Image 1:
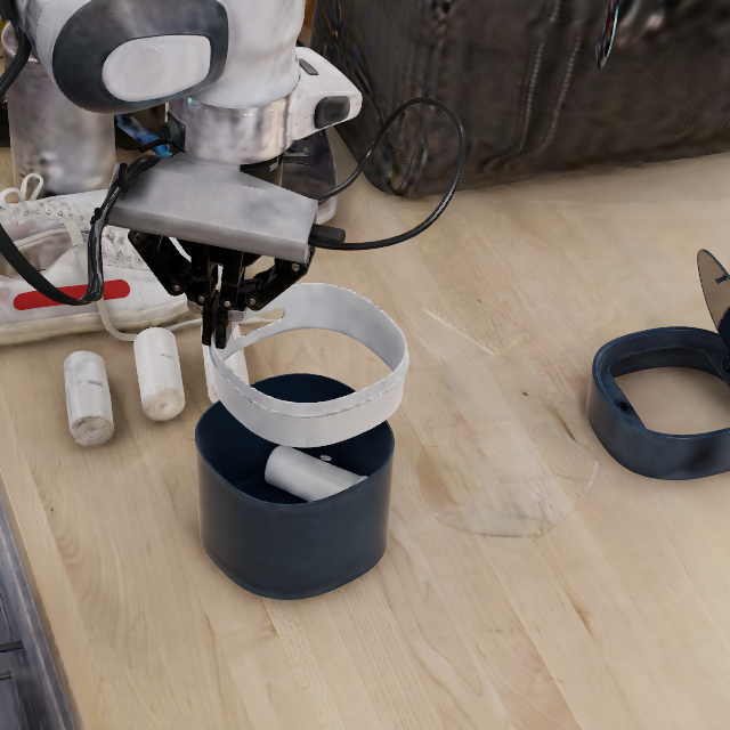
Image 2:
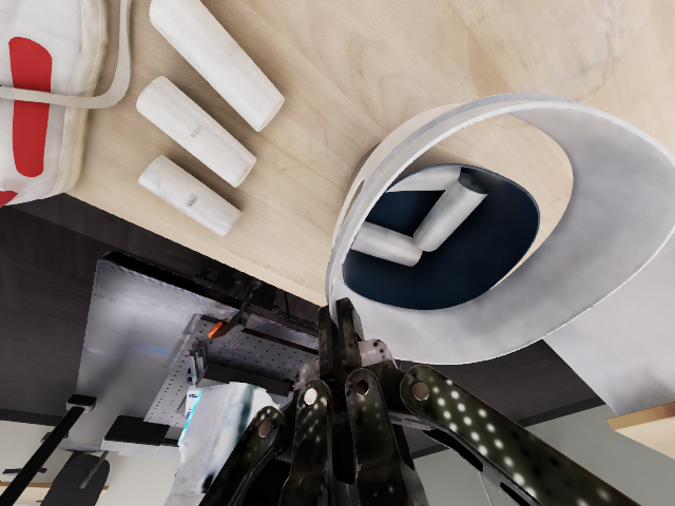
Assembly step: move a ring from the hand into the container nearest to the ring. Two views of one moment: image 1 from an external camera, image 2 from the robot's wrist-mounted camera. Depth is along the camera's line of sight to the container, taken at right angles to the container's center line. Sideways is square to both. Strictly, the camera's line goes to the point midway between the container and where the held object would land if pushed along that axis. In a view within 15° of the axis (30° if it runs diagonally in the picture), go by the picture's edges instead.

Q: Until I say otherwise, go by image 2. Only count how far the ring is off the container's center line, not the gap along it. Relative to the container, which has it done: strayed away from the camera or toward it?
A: toward
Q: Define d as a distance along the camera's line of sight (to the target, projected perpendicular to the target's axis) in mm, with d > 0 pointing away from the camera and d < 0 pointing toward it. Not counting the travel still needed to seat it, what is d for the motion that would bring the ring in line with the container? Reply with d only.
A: 32.3
